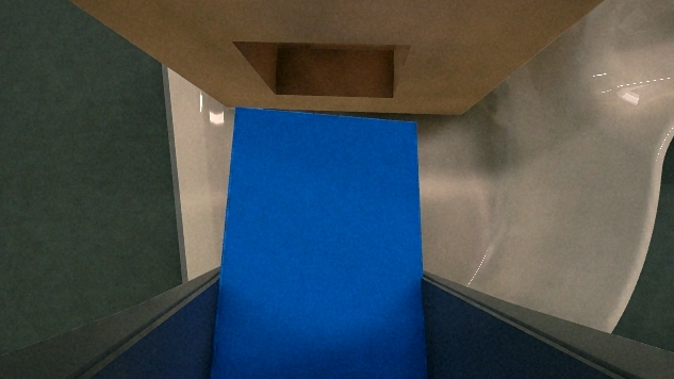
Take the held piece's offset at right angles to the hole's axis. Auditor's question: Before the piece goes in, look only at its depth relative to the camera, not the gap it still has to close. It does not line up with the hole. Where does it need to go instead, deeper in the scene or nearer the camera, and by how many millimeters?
Deeper in the scene, 4.3 mm
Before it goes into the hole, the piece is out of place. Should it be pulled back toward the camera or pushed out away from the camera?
Pushed out
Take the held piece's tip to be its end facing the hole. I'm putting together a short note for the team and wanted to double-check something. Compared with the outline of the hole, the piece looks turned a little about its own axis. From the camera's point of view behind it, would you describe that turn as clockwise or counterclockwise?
Clockwise
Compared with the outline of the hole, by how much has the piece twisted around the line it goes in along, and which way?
Clockwise, 12°.
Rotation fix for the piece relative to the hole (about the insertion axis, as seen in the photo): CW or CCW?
CCW
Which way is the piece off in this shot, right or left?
It's off to the left.
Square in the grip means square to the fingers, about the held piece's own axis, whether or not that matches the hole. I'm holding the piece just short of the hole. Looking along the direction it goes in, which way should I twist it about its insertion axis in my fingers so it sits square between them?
Counterclockwise
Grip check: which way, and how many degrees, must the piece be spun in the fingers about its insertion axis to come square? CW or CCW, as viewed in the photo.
CCW 3°
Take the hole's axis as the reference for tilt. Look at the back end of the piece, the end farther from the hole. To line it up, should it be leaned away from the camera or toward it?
Away
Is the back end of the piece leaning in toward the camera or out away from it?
toward
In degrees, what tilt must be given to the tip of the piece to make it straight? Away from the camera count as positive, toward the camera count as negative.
-12°
